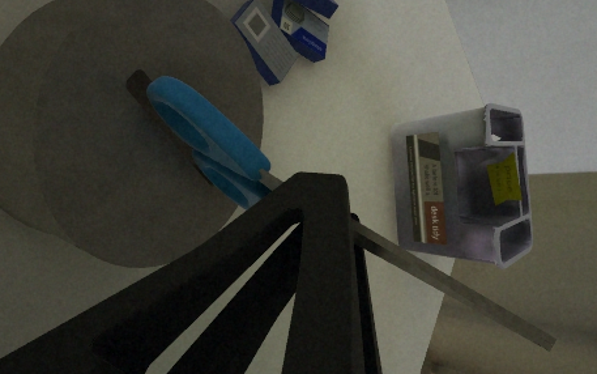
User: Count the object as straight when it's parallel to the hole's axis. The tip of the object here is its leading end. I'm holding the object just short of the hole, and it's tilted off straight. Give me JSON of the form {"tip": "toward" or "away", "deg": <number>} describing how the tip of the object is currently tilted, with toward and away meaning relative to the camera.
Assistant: {"tip": "away", "deg": 12}

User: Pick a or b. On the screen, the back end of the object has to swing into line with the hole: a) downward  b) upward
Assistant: b

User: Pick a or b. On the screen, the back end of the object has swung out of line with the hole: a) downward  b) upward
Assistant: a

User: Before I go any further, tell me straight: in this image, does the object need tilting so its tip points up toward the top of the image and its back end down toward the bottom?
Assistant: No

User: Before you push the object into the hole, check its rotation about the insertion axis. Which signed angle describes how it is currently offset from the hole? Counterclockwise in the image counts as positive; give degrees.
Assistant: -4°
